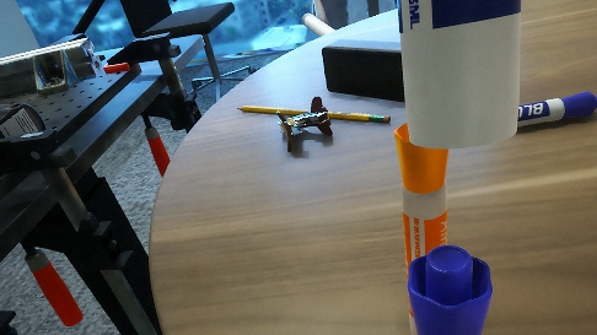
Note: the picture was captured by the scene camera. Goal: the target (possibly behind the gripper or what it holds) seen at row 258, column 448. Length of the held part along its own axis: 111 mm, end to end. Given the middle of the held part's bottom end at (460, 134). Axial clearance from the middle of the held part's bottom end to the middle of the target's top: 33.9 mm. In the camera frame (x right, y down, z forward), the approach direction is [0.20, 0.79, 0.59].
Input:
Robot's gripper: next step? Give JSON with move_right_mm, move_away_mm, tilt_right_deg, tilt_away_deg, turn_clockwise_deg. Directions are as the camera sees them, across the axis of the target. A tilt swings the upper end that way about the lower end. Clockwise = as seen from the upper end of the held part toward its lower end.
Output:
{"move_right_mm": -1.8, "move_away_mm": 5.7, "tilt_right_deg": 3, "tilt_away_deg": -14, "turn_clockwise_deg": 0}

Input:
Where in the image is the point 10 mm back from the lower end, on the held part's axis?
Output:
(459, 73)

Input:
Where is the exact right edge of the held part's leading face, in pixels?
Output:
(517, 129)

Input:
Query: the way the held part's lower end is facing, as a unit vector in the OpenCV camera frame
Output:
[0.17, 0.91, 0.37]

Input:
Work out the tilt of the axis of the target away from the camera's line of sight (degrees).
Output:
47 degrees

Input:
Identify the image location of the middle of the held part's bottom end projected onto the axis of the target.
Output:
(450, 120)

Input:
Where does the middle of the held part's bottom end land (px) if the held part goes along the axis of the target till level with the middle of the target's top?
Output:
(457, 277)
